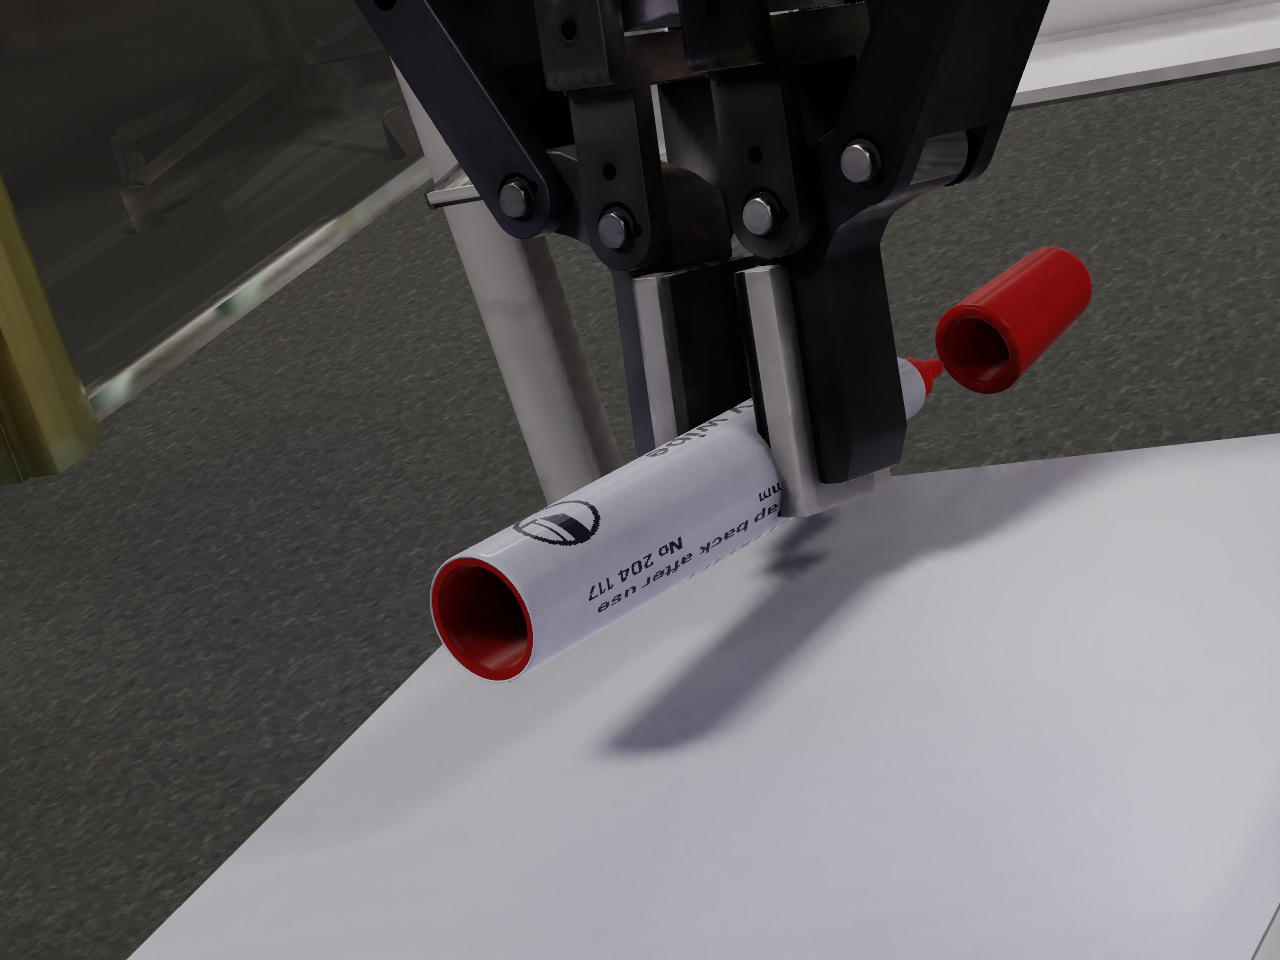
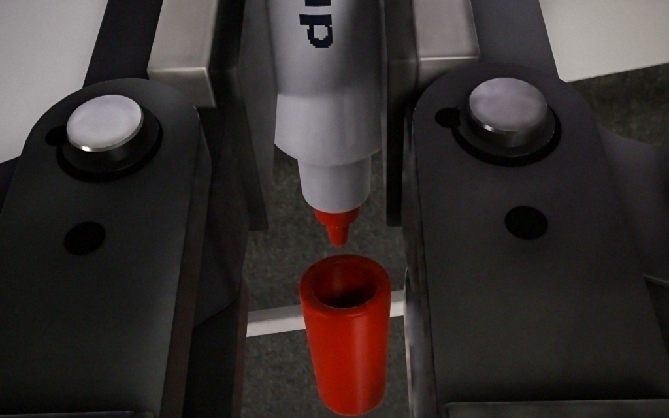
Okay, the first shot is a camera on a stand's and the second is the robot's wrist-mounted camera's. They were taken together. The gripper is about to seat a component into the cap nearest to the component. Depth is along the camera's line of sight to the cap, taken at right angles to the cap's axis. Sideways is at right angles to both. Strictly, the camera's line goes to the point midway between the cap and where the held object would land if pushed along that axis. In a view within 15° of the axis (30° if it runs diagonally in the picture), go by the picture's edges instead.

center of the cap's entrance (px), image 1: (976, 351)
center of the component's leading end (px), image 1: (942, 362)
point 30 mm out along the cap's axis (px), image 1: (882, 431)
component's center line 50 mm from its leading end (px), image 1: (761, 463)
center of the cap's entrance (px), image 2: (344, 282)
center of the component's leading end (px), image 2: (339, 247)
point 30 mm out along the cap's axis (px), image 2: (333, 131)
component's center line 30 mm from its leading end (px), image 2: (330, 91)
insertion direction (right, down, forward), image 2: [0.06, 0.80, 0.60]
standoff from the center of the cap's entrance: 10.0 mm
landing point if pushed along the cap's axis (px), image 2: (342, 292)
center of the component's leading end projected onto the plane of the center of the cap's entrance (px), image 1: (973, 336)
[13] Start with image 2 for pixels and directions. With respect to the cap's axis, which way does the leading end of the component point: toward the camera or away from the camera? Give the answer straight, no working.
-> away
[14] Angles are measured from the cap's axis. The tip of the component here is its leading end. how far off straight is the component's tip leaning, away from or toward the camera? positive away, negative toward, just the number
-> +7°
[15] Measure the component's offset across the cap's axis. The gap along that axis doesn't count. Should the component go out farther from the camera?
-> Yes
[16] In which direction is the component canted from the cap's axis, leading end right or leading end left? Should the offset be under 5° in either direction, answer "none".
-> none
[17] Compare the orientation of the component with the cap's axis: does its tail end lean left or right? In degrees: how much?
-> right, 1°
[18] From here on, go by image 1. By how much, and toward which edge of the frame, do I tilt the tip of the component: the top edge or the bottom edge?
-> 7° toward the top edge
